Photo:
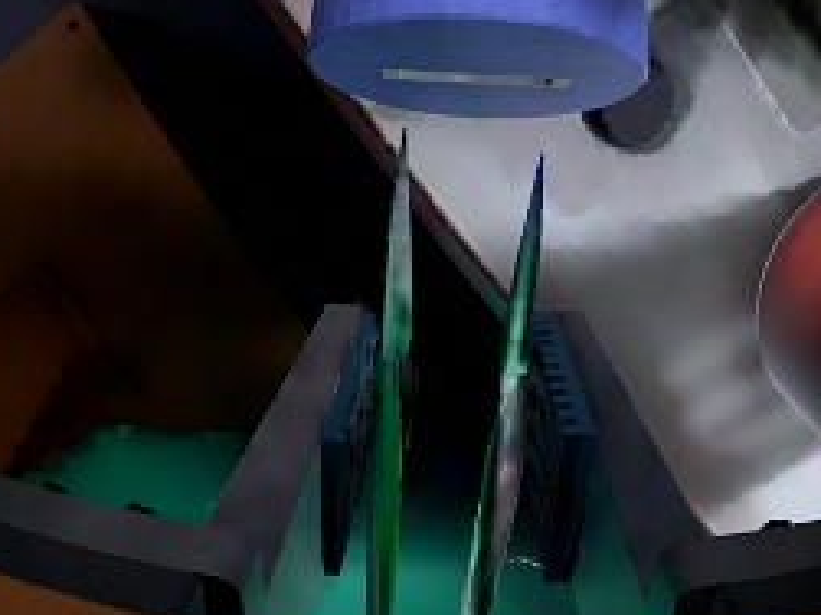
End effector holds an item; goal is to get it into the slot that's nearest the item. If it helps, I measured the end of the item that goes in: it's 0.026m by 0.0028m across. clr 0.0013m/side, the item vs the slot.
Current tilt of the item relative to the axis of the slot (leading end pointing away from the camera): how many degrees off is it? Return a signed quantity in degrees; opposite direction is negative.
-1
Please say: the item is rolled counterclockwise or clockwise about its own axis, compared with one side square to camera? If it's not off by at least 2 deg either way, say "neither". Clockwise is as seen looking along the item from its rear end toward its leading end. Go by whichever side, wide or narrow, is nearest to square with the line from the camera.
Clockwise
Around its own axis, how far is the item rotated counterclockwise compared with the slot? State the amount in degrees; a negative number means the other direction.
-12
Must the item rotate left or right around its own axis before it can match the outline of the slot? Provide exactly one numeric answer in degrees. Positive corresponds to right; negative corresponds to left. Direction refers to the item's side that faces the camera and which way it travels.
-12
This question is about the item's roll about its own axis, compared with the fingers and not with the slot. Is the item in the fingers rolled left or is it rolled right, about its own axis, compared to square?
Right
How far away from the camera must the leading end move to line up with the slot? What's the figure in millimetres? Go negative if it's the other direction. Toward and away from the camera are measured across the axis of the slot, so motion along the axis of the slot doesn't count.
7.8
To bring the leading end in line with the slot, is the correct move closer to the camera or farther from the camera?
Farther
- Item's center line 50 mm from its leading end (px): (448, 425)
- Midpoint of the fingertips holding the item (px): (453, 375)
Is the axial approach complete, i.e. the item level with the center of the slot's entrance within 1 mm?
No
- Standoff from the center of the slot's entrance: 12.6 mm
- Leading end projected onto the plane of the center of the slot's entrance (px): (478, 66)
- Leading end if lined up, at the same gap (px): (472, 145)
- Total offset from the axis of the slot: 7.8 mm
